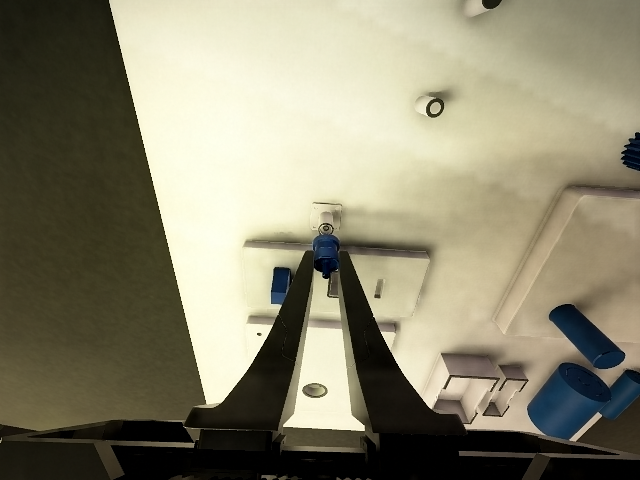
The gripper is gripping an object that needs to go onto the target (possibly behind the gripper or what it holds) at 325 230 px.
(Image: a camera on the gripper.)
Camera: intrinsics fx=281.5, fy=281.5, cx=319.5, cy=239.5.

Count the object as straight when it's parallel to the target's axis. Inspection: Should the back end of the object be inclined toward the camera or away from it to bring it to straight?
The back end should be inclined 15.9° toward the camera.
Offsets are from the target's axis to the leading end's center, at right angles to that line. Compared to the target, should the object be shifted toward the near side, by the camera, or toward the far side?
Toward the near side, 2 mm.
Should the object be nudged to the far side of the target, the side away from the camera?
No
